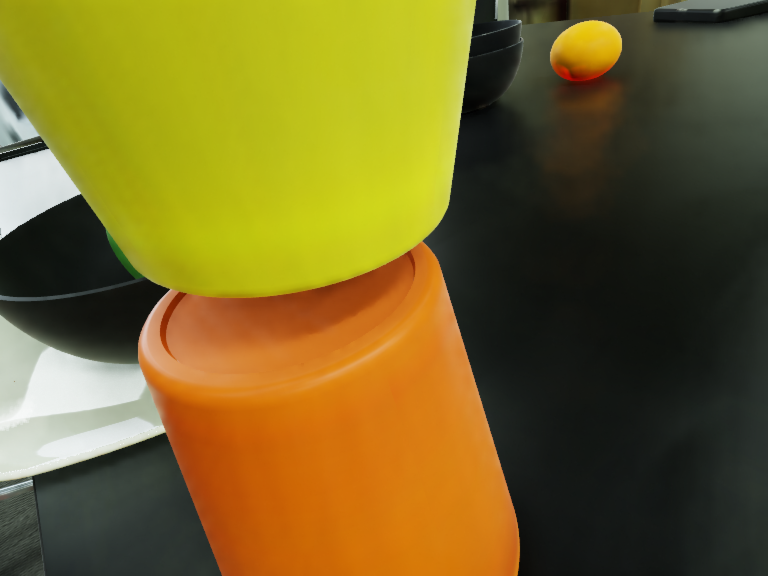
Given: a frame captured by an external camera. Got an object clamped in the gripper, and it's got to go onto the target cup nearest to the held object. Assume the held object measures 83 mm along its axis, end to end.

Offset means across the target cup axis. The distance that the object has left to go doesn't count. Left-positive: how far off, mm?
-4.7 mm

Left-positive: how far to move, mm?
4.7 mm

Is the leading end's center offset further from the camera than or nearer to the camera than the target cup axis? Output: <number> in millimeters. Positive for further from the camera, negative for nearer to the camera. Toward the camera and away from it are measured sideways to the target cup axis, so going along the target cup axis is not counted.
+4.4

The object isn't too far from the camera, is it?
Yes, it is.

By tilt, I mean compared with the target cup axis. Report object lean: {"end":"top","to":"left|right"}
{"end":"top","to":"right"}

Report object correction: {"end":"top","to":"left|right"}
{"end":"top","to":"left"}

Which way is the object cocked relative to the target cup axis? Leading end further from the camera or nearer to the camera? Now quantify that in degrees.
Further, 3°

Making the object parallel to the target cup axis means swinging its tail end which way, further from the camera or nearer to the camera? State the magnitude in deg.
Further, 3°

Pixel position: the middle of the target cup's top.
(289, 283)

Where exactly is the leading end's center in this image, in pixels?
(294, 212)

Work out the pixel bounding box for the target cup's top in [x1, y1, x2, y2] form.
[134, 218, 438, 392]

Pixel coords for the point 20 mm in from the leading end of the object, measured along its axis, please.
(267, 94)

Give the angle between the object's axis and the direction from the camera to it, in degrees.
67°

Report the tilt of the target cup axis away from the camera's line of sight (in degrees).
61°

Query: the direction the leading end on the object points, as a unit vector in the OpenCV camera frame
[0.10, 0.82, 0.56]

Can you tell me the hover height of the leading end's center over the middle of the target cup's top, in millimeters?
11.1 mm

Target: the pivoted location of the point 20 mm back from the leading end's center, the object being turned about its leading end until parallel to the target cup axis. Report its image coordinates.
(259, 95)

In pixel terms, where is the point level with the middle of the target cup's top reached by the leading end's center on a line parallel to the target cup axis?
(310, 265)

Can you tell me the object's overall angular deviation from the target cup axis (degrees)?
5°
